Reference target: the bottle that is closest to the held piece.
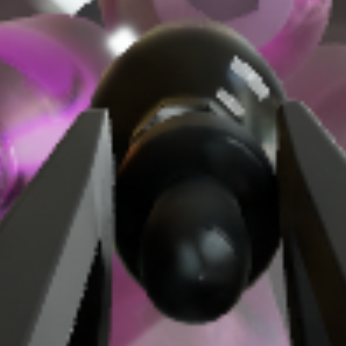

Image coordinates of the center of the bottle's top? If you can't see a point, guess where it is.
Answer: (186, 165)
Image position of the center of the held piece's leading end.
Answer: (197, 192)
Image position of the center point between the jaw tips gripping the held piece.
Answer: (194, 143)
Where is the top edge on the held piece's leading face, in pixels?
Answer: (197, 110)
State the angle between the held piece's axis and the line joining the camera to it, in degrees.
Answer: 13.4°
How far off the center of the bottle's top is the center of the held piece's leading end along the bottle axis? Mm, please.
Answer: Can't tell exactly when looking along the axis: about 0 to 11 mm. A side view would help.
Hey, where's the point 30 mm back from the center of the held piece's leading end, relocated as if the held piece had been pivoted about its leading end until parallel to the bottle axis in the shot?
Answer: (195, 262)
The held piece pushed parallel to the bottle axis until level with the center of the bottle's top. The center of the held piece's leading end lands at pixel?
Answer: (197, 188)
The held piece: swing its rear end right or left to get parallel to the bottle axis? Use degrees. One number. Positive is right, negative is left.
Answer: 0.2
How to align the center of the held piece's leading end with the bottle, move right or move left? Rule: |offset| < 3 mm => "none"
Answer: none
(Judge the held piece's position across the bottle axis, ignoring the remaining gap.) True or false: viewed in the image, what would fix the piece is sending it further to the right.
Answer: False
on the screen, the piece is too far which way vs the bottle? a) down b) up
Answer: a
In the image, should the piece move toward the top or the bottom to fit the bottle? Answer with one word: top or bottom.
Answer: top
